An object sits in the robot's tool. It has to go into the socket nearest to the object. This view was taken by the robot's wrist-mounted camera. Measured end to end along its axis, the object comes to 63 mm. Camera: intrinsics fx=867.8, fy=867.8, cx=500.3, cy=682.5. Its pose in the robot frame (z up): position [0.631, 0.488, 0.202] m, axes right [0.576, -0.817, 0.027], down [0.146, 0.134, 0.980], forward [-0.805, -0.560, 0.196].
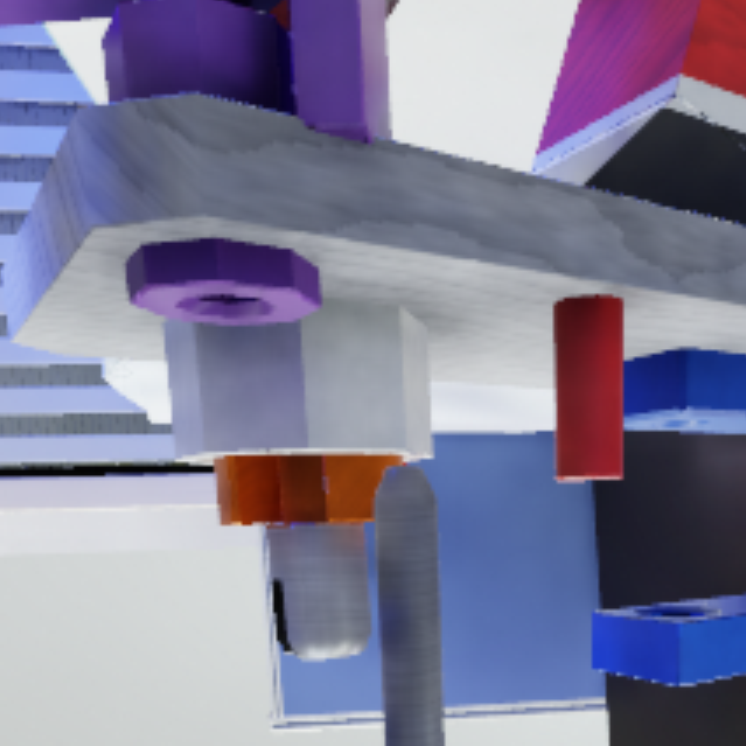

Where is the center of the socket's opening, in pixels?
(227, 306)
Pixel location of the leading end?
(404, 466)
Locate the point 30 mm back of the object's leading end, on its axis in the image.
(414, 732)
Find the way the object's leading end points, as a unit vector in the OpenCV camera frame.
[-0.02, -0.98, -0.19]
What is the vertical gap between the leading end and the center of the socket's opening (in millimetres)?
16.7 mm
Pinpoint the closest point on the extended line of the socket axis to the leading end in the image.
(241, 470)
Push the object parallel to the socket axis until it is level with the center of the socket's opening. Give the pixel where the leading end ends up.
(396, 303)
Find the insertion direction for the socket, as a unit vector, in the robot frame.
[0.00, 0.00, -1.00]
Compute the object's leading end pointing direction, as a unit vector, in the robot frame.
[0.00, -0.01, -1.00]
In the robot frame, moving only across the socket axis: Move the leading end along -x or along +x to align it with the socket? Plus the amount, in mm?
-x, 9.6 mm
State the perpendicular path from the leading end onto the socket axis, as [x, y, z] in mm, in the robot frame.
[-9.6, 14.9, 0.0]
